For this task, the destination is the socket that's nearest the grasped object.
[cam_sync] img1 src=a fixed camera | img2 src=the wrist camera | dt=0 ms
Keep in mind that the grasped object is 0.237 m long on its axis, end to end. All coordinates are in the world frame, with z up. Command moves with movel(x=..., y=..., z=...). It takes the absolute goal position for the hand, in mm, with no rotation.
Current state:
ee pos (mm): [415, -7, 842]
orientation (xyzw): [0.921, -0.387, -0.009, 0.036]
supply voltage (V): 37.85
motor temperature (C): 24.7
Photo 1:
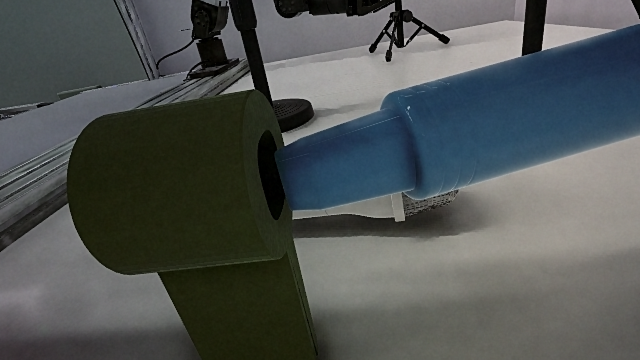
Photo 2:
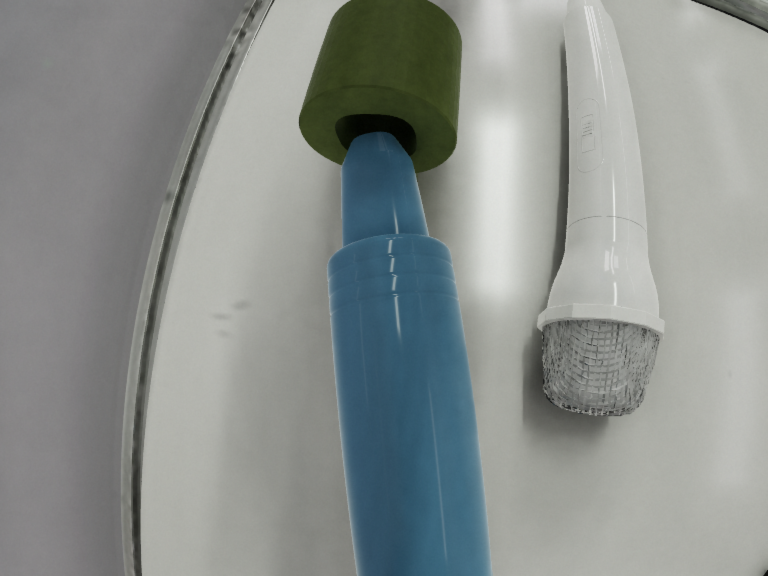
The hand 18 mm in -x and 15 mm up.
movel(x=397, y=-7, z=857)
